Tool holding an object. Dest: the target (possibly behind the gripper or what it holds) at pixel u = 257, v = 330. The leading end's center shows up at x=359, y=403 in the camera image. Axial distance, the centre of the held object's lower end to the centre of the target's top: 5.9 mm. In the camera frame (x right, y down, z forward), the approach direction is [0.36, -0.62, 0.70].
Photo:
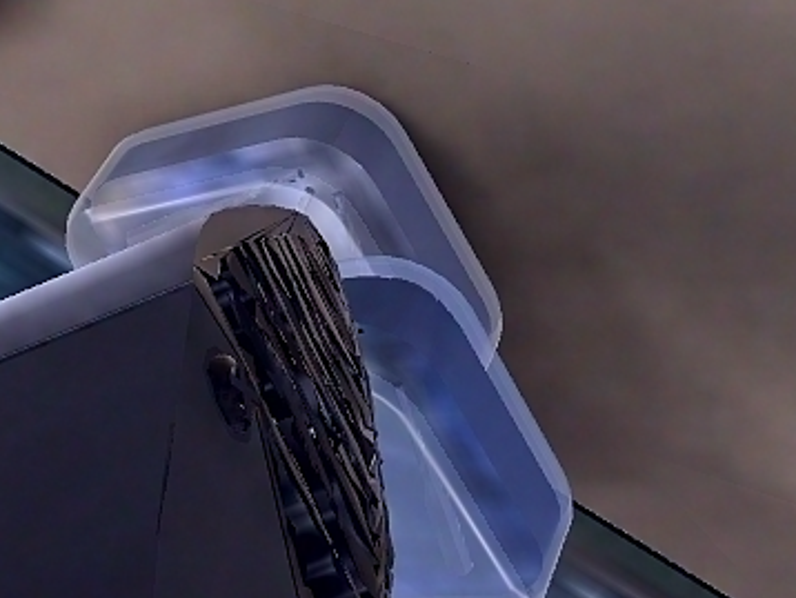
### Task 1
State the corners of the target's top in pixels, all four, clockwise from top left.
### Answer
x=33, y=224, x=318, y=160, x=487, y=438, x=206, y=469
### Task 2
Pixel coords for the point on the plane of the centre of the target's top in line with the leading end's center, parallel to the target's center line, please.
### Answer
x=380, y=359
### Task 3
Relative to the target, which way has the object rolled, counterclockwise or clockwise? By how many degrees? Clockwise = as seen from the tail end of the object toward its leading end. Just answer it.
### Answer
1° clockwise
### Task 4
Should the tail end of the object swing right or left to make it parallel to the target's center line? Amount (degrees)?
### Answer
0°
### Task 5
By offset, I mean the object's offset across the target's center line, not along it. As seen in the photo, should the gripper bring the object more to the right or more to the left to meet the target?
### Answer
It should bring it more to the left.
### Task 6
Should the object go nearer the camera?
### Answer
No
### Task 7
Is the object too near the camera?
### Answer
Yes
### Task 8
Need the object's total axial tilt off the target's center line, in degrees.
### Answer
1
